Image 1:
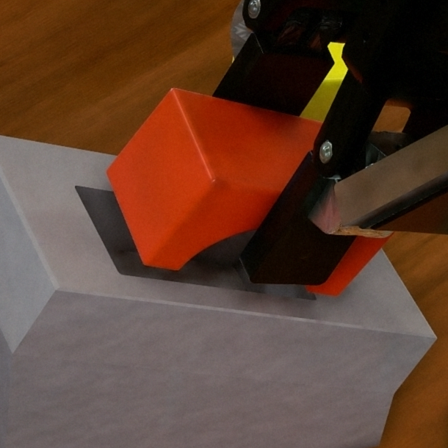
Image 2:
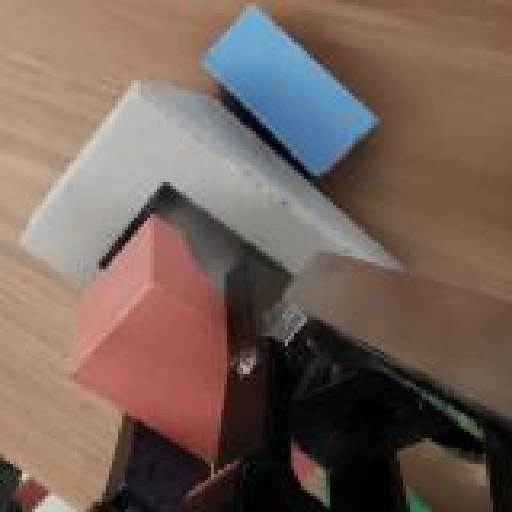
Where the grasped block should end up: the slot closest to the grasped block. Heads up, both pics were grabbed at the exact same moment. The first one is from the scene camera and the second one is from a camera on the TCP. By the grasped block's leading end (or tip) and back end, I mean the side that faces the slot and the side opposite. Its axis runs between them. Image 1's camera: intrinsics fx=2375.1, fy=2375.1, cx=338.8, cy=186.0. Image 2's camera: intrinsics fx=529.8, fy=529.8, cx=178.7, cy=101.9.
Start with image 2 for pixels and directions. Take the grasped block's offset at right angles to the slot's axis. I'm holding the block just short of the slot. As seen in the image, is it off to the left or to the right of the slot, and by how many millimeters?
To the left, 5 mm
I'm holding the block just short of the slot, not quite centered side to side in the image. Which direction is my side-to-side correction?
Rightward.
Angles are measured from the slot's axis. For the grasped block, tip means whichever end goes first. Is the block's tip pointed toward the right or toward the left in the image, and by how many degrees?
Toward the right, 4°
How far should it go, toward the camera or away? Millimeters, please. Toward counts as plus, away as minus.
+3 mm
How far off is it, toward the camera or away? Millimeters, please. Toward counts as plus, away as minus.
-3 mm
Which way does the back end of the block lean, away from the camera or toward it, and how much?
Away from the camera, 4 degrees.
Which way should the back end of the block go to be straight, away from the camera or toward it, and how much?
Toward the camera, 4 degrees.
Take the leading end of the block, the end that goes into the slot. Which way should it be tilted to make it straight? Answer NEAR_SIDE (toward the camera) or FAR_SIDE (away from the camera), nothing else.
FAR_SIDE
